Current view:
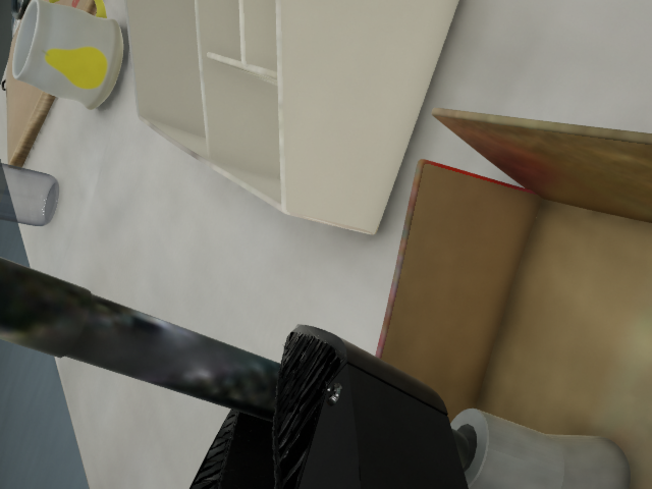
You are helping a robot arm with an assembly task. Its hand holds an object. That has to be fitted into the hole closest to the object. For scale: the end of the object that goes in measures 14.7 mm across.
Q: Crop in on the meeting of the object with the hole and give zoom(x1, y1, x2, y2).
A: zoom(410, 379, 520, 489)
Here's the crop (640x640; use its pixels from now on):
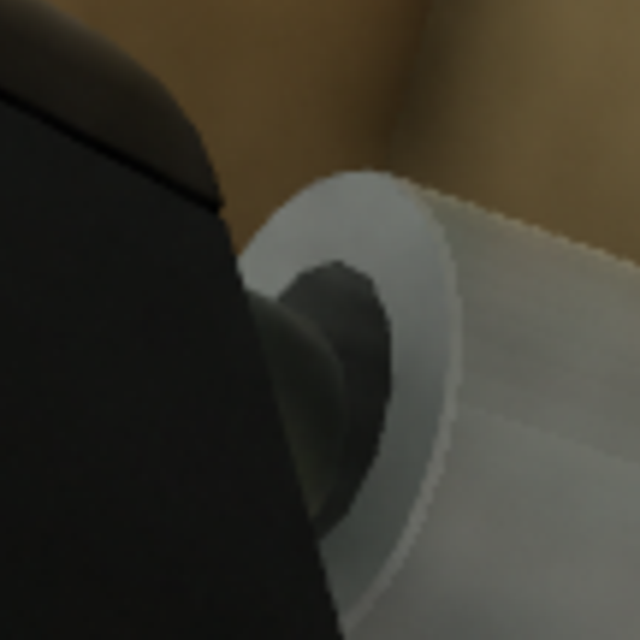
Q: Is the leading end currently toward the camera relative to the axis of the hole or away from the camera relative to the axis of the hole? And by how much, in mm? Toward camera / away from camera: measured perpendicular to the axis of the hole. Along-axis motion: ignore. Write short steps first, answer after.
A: Leading end at (269, 437), hole at (304, 409)
Gap along the axis ≈ 1.6 mm
Pushed straight in, it lands at (295, 446)
Its miss has a component of 1.8 px toward the camera
Scale that way ≈ 10.06 px/mm
Offset = 1.8 / 10.06 = 0.2 mm
Answer: 0.2 mm toward
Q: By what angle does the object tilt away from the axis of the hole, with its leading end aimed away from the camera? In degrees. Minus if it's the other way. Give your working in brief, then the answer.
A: Leading end at (269, 437)
10 mm back along its center line: (135, 391)
If it were straight, that would be at (106, 382)
The difference has a component of 24.1 px toward the camera
At about 9.46 px/mm, that's 24.1 / 9.46 = 2.5 mm
Its tail end leans asin(2.5 / 10) = 14° that way, so its leading end points away from the camera
Answer: +14
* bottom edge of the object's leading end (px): (233, 566)
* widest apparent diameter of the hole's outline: 306 px
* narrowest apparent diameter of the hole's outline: 156 px
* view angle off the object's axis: 45 degrees
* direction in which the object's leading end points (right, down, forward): [0.78, 0.38, 0.49]
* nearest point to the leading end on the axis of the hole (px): (278, 400)
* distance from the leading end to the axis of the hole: 2.0 mm
